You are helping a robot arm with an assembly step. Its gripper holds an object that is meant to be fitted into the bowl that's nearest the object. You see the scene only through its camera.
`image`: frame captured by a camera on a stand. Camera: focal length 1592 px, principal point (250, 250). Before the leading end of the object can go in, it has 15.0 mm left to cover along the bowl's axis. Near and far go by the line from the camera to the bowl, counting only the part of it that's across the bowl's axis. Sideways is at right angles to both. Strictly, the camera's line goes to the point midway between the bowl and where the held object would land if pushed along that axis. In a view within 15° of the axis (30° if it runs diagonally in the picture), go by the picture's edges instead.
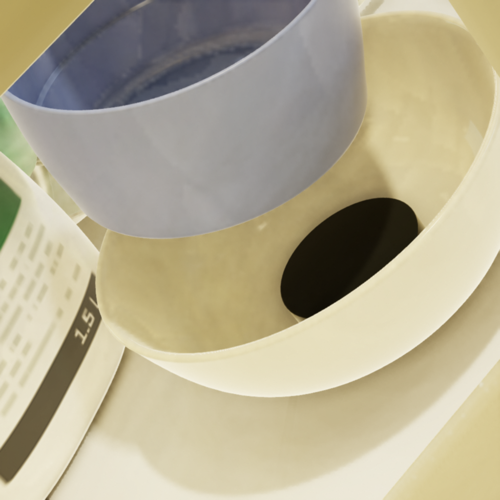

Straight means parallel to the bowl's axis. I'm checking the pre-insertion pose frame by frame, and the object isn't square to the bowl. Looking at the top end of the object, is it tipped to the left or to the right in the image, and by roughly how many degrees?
To the right, about 14°
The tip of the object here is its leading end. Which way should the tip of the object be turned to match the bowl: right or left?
Right
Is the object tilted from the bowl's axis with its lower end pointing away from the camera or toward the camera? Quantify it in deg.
8° away
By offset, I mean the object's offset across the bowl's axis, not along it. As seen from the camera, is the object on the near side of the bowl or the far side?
far
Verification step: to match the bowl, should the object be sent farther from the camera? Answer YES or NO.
NO
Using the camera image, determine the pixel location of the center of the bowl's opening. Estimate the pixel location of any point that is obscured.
(287, 176)
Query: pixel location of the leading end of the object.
(218, 135)
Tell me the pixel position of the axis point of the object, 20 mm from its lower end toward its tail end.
(197, 83)
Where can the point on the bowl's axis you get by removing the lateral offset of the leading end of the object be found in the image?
(260, 141)
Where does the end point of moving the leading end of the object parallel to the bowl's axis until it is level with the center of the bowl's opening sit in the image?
(245, 169)
